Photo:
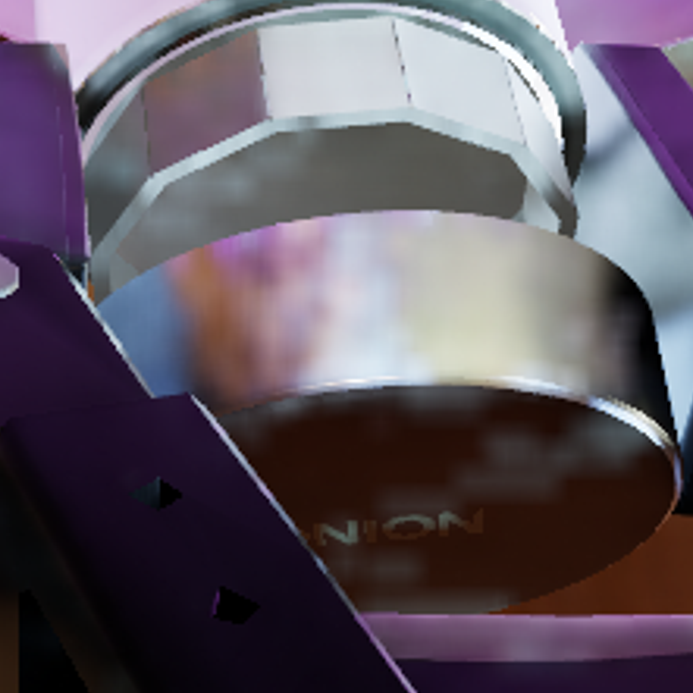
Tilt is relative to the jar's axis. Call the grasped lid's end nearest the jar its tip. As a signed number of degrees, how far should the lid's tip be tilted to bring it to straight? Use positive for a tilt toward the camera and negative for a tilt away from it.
-7°
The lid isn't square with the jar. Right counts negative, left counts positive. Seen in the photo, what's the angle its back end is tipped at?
3°
